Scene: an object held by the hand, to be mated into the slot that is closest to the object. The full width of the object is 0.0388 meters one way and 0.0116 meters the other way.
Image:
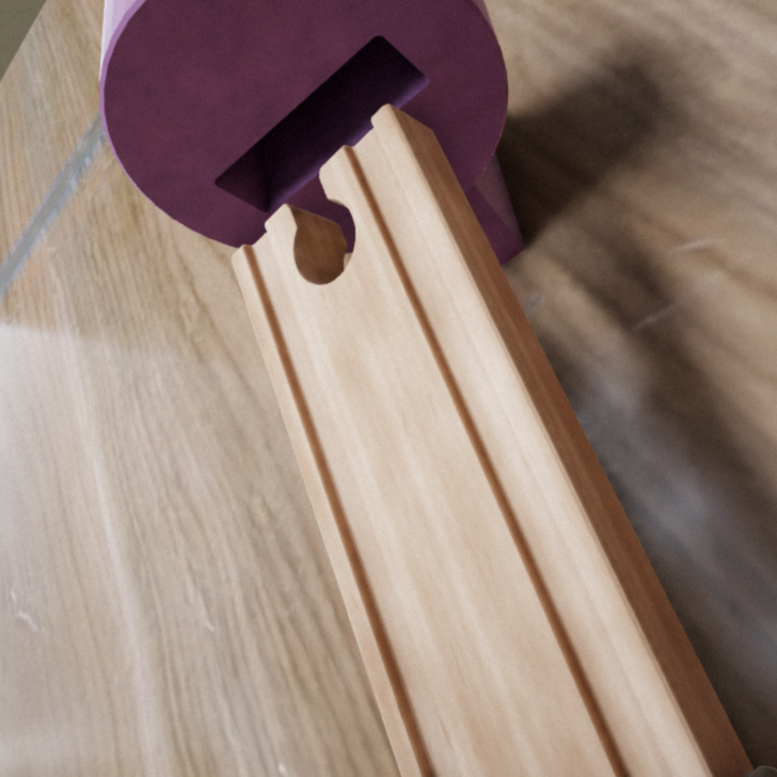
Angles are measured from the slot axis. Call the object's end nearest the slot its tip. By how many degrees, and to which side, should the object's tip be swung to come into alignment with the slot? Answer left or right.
11 degrees, right
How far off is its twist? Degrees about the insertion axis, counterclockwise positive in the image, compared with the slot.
+2
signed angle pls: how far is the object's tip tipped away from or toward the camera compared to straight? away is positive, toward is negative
-5°
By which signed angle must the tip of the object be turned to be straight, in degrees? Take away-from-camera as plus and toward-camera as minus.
+5°
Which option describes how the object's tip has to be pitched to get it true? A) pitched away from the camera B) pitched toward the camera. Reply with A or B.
A
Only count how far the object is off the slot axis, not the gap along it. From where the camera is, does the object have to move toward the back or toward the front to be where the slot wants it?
front
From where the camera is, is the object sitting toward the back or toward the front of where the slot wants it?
back
